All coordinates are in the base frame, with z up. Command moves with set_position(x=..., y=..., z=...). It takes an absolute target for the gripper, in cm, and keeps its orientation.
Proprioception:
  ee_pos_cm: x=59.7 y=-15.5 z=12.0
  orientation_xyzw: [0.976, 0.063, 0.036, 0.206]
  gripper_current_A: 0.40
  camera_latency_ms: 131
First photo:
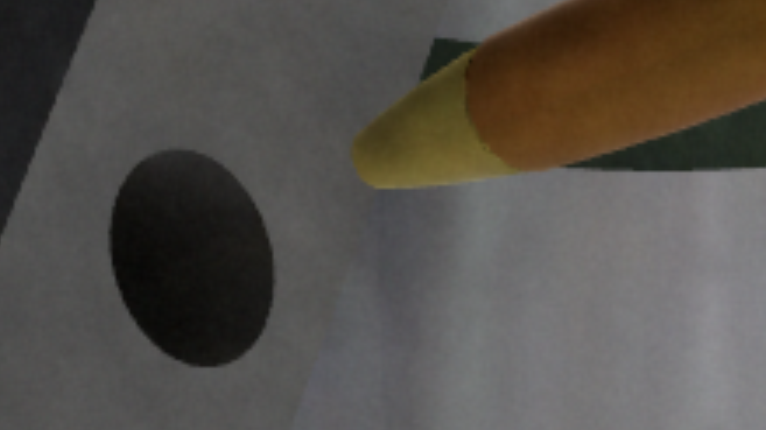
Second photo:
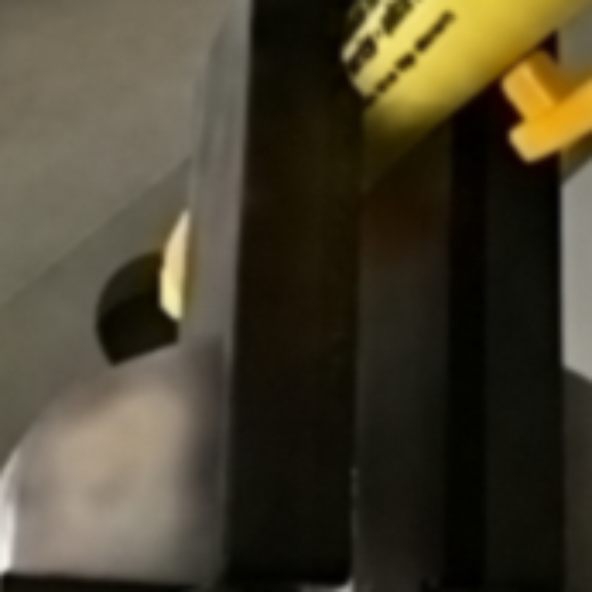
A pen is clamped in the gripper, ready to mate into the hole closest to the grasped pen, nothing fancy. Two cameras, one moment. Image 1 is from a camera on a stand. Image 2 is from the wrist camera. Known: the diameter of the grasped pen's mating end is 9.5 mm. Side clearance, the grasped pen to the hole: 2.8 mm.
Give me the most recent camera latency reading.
131 ms
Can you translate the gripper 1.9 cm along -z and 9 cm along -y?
set_position(x=59.7, y=-24.5, z=10.1)
